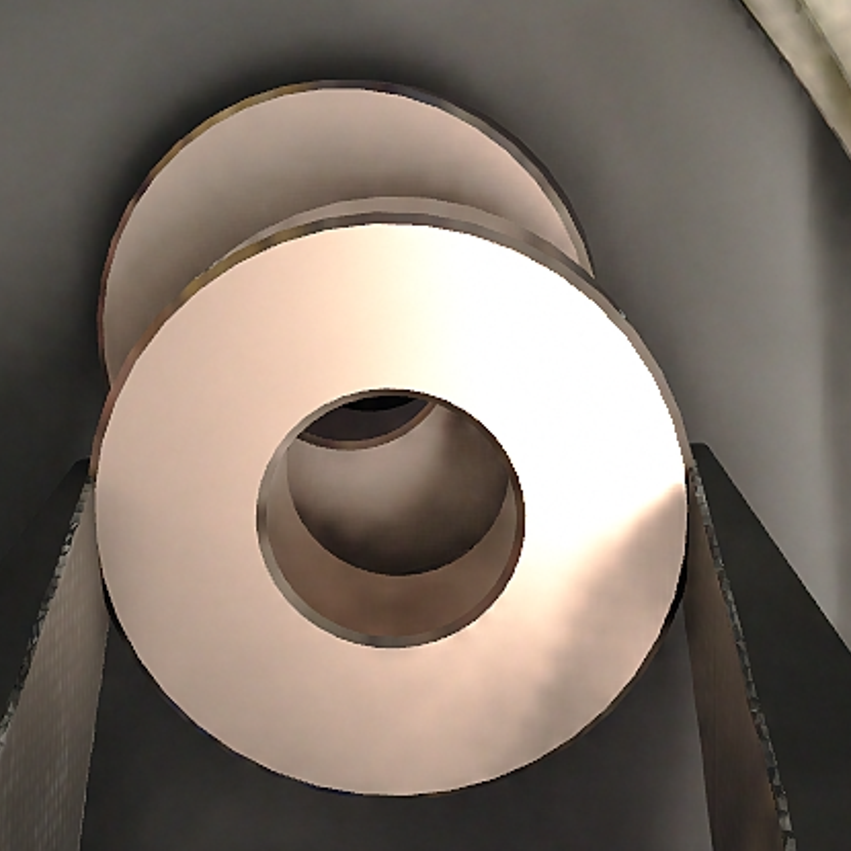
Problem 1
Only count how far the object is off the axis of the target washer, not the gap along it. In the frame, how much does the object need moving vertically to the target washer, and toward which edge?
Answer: 8.2 mm, toward the top edge
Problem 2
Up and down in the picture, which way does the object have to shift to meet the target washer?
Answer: Up
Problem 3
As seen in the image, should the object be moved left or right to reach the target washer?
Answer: Left
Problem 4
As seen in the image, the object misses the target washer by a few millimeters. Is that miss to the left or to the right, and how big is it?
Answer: To the right, 5.2 mm
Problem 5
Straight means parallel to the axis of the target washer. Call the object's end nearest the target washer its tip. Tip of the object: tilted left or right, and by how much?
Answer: Left by 5°
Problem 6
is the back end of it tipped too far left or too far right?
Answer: right
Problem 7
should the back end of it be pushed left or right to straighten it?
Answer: left
